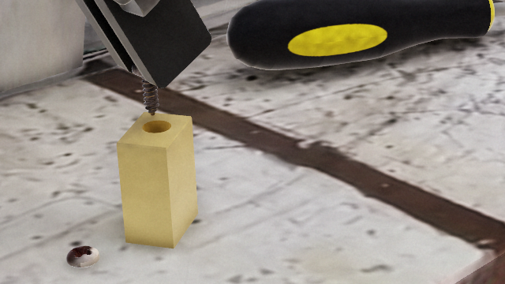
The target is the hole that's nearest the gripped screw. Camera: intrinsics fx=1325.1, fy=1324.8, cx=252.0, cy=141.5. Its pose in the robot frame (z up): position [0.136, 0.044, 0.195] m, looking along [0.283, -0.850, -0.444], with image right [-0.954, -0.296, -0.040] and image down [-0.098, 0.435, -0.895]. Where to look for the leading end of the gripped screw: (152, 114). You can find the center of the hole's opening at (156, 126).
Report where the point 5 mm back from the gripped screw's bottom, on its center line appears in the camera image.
(151, 99)
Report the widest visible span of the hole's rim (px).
29
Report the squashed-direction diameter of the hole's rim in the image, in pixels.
12
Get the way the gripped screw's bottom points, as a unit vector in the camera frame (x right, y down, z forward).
[0.04, 0.89, 0.45]
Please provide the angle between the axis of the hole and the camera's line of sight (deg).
65
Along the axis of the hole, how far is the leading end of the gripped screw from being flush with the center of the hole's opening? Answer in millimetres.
1.0 mm
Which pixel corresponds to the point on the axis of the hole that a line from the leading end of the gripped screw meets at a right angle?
(156, 123)
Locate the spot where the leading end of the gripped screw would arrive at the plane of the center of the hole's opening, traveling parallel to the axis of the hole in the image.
(153, 117)
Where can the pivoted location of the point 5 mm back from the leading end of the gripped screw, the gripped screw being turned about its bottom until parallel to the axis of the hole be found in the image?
(151, 99)
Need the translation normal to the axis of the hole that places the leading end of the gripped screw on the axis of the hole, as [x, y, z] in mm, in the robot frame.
[-3.1, 5.2, 0.0]
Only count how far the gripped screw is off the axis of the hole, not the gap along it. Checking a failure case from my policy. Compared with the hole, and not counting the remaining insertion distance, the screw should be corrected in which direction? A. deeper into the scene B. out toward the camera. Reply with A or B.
B
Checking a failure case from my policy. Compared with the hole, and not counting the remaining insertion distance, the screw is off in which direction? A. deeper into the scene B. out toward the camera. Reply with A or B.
A
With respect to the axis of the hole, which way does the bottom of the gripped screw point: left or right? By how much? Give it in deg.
0°
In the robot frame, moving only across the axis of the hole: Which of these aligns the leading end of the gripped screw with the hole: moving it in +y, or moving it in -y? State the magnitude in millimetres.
5.2 mm +y
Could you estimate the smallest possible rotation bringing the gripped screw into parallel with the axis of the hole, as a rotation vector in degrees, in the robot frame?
[1, 0, 0]
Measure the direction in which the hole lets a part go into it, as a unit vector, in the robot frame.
[0.00, 0.00, -1.00]
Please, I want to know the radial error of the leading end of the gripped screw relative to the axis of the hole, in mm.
6.1
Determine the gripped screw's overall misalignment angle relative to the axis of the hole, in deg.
1
